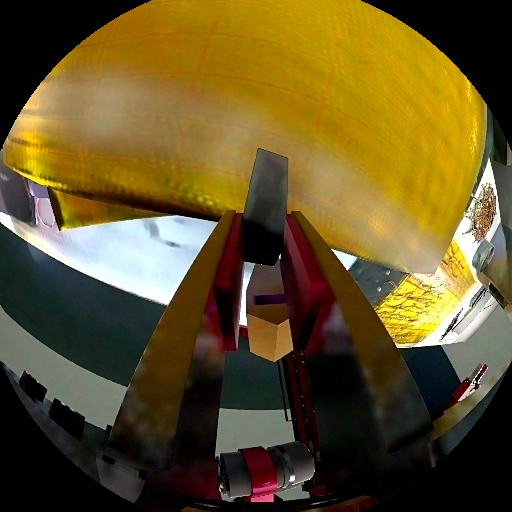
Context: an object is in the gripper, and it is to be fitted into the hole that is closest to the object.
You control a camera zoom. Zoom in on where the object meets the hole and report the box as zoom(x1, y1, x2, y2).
zoom(100, 70, 340, 310)
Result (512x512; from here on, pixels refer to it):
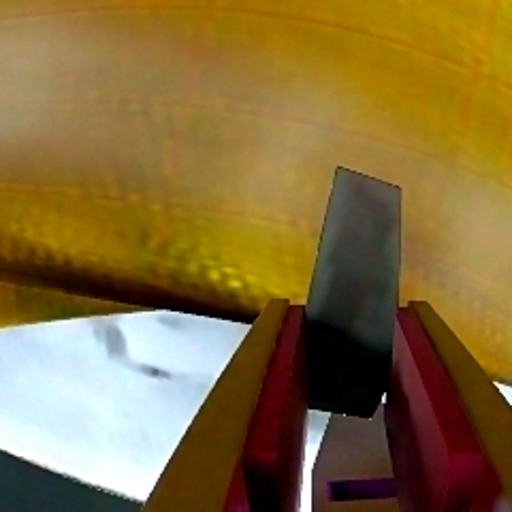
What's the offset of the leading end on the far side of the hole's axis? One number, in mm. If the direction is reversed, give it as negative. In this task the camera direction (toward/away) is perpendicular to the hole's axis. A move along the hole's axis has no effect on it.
-8.2
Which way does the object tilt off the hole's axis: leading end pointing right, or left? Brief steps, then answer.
Leading end at (346, 415)
30 mm back along its center line: (357, 253)
If it were straight, that would be at (343, 255)
The difference has a component of 13.7 px right
At about 6.48 px/mm, that's 13.7 / 6.48 = 2.1 mm
Its back end leans asin(2.1 / 30) = 4° that way, so its leading end points left
Final answer: left
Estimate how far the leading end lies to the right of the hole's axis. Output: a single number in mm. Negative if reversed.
-5.5
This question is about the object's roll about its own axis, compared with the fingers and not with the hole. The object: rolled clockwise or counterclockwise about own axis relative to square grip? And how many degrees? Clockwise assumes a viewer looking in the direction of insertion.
1° counterclockwise
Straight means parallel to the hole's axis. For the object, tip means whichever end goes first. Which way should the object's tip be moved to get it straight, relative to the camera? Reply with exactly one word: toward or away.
away
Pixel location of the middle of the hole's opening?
(371, 489)
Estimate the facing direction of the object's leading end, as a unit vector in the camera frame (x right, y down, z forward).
[-0.04, 0.87, 0.50]
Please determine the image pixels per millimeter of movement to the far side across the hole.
2.9
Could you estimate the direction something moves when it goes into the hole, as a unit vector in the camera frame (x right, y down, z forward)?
[0.03, 0.83, 0.56]
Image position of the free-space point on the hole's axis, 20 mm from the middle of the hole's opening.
(374, 425)
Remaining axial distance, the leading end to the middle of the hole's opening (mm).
28.7 mm
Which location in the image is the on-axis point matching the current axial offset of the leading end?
(375, 391)
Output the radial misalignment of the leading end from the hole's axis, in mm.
9.8
